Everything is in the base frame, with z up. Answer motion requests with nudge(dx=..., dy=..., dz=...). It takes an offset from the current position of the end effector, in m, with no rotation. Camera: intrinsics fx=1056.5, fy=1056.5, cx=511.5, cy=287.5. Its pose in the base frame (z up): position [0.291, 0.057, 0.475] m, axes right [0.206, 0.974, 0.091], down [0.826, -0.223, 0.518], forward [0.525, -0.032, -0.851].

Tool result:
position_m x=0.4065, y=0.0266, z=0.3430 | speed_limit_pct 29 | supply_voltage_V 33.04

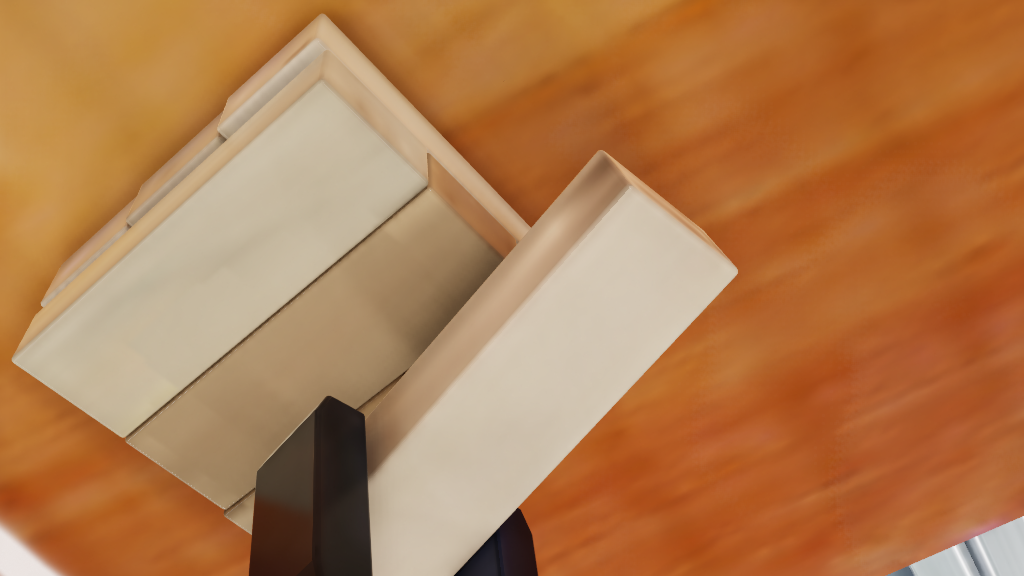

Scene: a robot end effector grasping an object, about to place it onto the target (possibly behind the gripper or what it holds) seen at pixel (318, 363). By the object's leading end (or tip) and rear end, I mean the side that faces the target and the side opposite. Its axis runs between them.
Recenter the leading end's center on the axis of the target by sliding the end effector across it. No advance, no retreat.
nudge(dx=0.0013, dy=-0.0317, dz=0.0000)
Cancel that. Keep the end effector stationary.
nudge(dx=0.0000, dy=0.0000, dz=0.0000)
